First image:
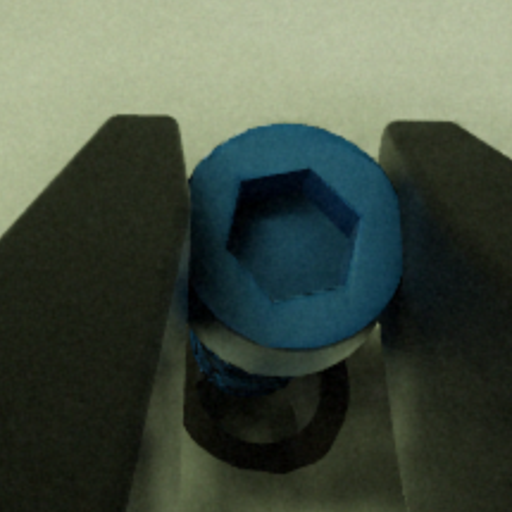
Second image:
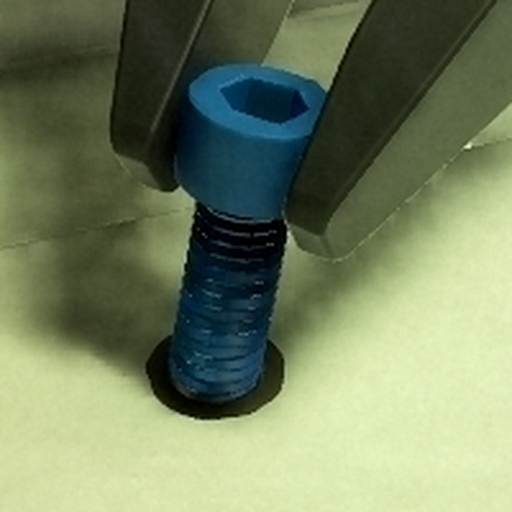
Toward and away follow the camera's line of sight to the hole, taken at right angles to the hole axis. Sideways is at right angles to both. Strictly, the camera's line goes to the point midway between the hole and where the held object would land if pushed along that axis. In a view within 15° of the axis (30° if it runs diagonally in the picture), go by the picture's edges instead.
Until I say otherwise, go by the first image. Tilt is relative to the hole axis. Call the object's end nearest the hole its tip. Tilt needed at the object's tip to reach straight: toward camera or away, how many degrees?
Toward, 10°
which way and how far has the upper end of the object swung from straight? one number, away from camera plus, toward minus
-10°
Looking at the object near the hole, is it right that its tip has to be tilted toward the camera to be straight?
Yes
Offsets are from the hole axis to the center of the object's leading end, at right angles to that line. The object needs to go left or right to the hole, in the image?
Right
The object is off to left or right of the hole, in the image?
Left
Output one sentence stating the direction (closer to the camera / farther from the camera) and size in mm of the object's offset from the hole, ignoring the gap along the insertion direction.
The object is 2 mm farther from the camera.
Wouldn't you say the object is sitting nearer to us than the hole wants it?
No
